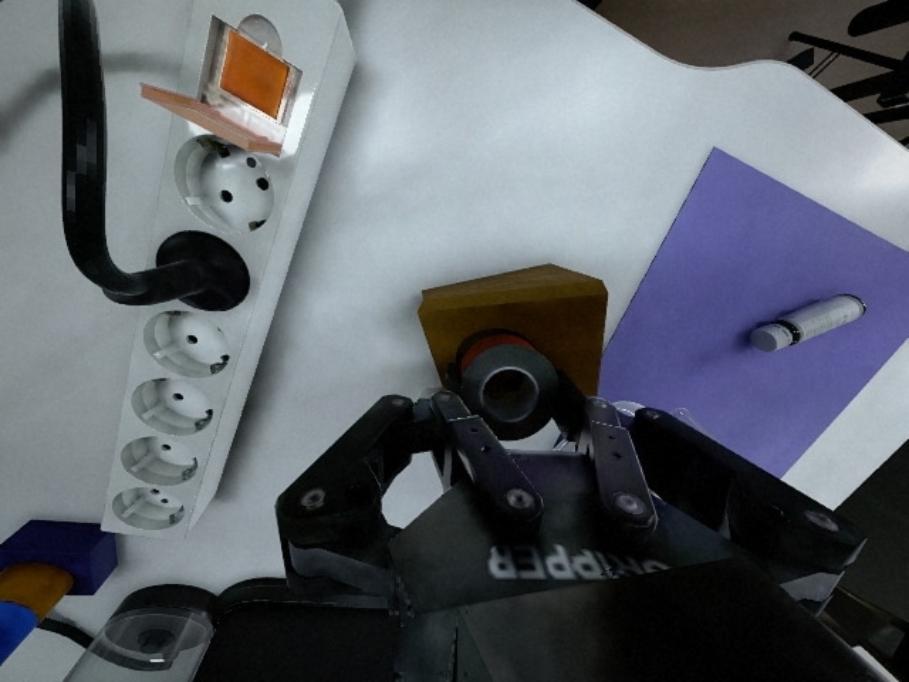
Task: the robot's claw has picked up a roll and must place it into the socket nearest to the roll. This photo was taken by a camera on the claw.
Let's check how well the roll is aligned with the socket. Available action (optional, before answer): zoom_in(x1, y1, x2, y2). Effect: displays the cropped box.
zoom_in(400, 280, 580, 460)
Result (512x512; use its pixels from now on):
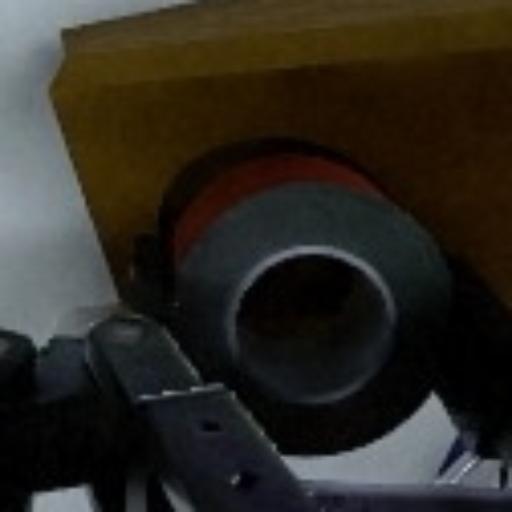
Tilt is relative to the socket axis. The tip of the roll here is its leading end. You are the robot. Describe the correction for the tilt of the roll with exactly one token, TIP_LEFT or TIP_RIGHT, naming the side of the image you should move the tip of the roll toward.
TIP_RIGHT
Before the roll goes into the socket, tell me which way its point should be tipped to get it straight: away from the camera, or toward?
Toward
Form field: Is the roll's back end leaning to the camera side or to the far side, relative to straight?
The back end leans 27° to the camera side.
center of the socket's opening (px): (276, 236)
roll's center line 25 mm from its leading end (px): (310, 323)
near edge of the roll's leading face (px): (286, 153)
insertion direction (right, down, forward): [0.17, -0.62, 0.77]
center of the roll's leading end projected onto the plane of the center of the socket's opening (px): (290, 235)
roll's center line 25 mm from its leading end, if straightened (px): (281, 375)
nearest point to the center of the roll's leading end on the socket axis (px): (272, 278)
